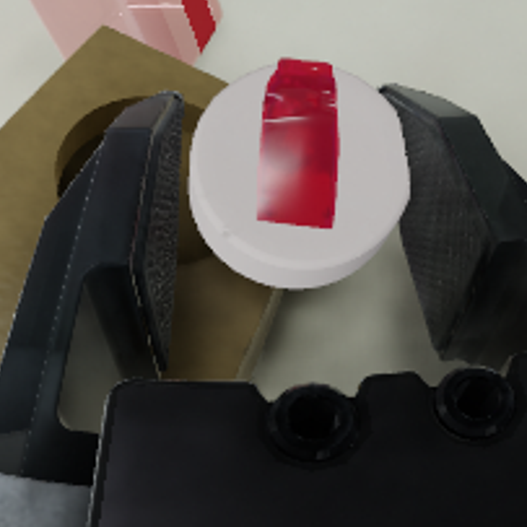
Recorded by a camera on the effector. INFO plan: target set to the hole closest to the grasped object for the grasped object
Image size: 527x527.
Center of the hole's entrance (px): [157, 173]
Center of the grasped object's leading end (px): [296, 183]
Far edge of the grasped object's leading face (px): [318, 93]
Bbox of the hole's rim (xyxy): [55, 96, 257, 266]
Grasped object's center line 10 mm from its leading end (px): [302, 165]
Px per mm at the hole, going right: 4.9
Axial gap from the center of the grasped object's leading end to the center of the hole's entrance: 10.0 mm
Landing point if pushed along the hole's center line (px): [281, 210]
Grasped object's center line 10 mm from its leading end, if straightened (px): [312, 153]
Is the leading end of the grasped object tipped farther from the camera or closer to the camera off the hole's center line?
Farther
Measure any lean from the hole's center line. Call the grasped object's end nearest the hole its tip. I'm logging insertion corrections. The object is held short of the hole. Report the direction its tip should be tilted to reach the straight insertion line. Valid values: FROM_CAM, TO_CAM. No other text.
TO_CAM
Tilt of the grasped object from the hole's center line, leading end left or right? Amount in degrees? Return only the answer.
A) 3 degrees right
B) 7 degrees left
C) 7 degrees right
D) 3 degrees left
C
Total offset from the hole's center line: 26.1 mm
